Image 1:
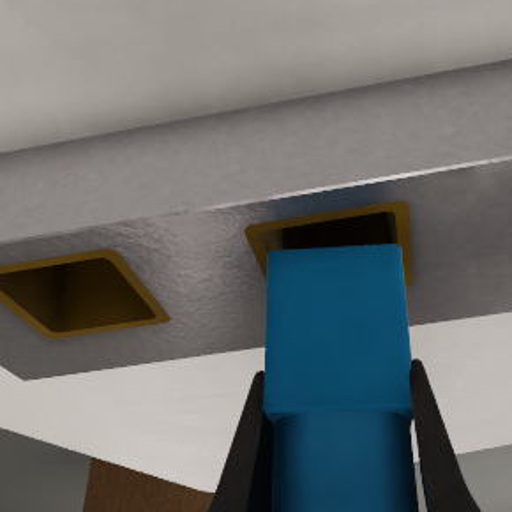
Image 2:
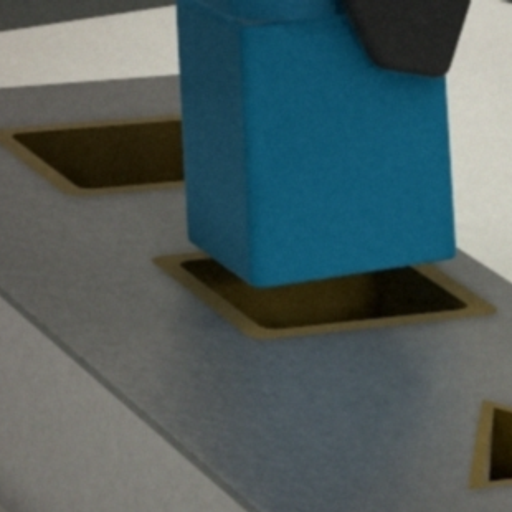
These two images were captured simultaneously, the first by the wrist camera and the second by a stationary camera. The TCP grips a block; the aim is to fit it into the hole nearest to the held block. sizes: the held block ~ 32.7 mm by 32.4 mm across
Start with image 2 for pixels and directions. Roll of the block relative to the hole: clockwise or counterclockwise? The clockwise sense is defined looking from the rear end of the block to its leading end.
clockwise
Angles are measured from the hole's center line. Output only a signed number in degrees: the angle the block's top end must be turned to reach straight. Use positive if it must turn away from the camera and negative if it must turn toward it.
-2.2
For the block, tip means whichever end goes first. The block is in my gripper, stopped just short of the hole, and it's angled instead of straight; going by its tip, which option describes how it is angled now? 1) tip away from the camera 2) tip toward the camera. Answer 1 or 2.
2
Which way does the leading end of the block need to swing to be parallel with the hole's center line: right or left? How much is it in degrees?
5.5° left
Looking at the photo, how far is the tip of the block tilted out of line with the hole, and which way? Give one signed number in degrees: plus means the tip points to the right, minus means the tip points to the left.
5.5°
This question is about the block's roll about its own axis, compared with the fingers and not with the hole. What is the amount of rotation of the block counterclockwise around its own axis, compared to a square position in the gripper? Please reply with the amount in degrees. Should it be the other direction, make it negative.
-5.6
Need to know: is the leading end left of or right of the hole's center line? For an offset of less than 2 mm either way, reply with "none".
none
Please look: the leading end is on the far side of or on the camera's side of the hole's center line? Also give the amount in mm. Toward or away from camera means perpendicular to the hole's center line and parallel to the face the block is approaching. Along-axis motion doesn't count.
0 mm
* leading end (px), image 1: [336, 277]
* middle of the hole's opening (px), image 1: [335, 258]
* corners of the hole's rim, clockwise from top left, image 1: [258, 232], [395, 209], [400, 281], [286, 298]
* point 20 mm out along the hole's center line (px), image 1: [342, 325]
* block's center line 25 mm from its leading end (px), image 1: [340, 369]
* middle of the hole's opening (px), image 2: [322, 284]
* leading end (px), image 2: [320, 248]
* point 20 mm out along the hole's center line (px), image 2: [327, 157]
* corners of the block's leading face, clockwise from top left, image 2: [184, 239], [380, 210], [461, 258], [255, 290]
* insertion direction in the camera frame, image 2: [-0.05, 0.94, 0.34]
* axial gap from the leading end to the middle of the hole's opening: 6 mm
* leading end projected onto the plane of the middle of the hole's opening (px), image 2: [318, 284]
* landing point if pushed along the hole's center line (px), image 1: [334, 259]
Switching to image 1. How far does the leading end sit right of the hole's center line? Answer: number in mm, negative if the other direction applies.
0
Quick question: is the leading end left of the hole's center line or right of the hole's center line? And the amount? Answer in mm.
0 mm
